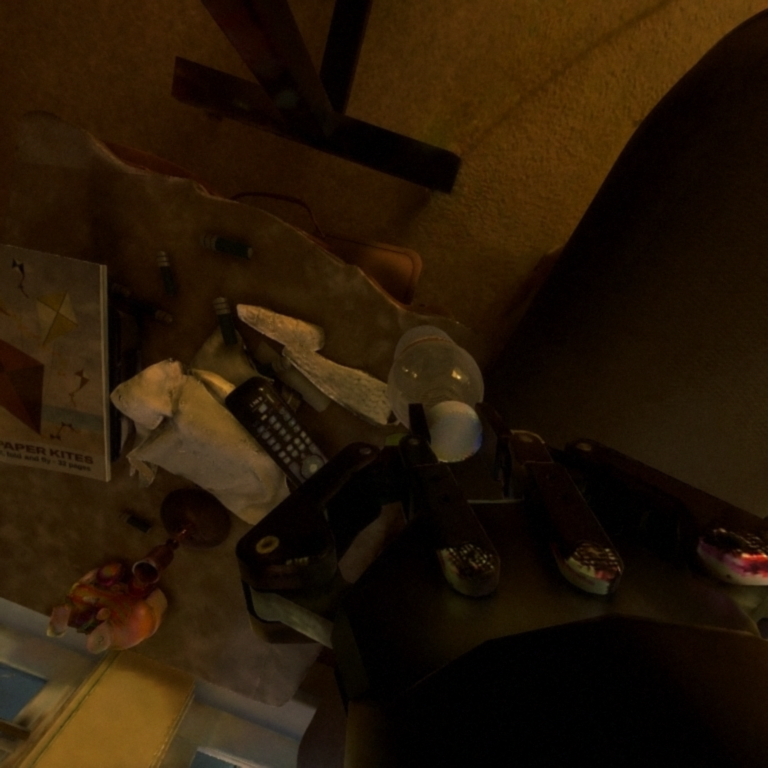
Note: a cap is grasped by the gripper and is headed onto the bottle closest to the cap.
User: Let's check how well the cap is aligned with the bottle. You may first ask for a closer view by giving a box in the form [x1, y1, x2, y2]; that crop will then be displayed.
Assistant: [410, 380, 510, 480]
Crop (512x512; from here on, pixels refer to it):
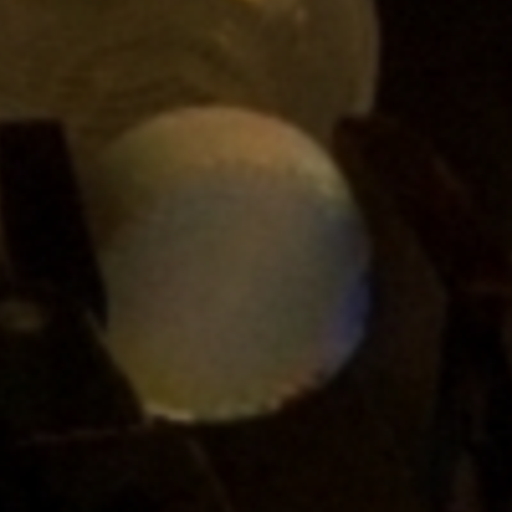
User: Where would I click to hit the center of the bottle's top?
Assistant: (161, 168)
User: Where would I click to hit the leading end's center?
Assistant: (203, 240)
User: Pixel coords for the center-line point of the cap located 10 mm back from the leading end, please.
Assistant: (222, 296)
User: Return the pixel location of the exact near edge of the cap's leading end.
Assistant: (164, 112)
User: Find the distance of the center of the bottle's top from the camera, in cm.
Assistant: 19.2 cm
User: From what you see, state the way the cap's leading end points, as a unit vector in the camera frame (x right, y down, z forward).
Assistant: [0.00, -0.40, 0.92]
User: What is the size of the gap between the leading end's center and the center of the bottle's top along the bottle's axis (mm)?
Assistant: 20.0 mm
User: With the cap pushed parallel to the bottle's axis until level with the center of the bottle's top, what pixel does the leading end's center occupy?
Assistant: (180, 169)
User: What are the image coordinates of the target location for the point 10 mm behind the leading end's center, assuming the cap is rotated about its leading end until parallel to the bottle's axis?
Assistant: (216, 282)
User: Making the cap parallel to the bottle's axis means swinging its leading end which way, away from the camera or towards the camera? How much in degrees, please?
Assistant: away, 8.9 degrees
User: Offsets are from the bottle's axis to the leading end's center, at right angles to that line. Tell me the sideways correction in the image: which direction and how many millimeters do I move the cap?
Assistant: Left, 2.0 mm
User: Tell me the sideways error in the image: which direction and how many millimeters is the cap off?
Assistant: Right, 2.0 mm
